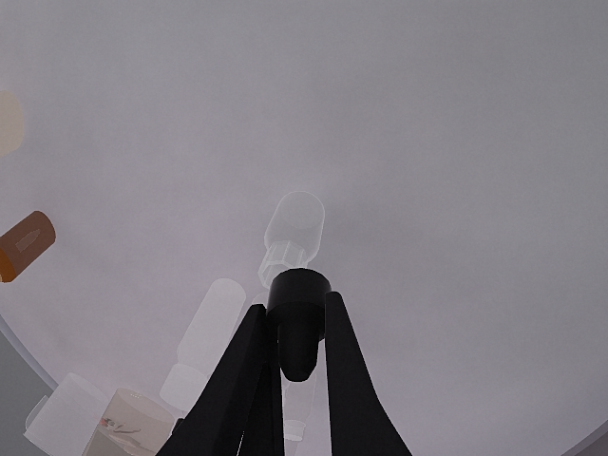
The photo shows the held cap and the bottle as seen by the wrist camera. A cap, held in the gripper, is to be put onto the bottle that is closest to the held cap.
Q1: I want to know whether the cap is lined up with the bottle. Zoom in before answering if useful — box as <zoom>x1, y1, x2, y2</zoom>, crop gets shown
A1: <zoom>210, 200, 400, 390</zoom>
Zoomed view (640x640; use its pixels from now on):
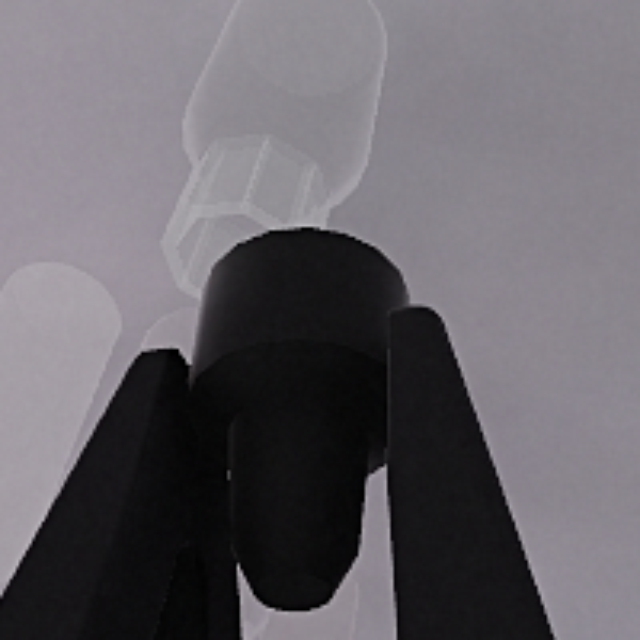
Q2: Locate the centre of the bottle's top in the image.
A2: (235, 262)
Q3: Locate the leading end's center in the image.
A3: (306, 306)
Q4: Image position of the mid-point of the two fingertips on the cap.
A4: (298, 369)
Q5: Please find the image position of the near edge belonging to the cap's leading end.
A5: (329, 228)
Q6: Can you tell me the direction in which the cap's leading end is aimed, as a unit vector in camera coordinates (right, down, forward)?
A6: [0.04, -0.53, 0.85]
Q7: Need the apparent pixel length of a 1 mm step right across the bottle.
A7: 11.1
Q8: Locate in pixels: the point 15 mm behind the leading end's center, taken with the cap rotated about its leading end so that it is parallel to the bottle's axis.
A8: (277, 435)
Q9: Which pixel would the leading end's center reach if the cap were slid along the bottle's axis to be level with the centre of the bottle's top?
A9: (310, 287)
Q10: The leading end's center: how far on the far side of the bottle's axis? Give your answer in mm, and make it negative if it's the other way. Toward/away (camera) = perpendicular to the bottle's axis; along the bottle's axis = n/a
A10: 0.6
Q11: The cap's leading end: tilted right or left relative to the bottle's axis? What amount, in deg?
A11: 6 degrees left
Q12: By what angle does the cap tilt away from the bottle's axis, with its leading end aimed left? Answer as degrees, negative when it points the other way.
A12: 6
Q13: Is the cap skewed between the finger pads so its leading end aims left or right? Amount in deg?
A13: 0 degrees
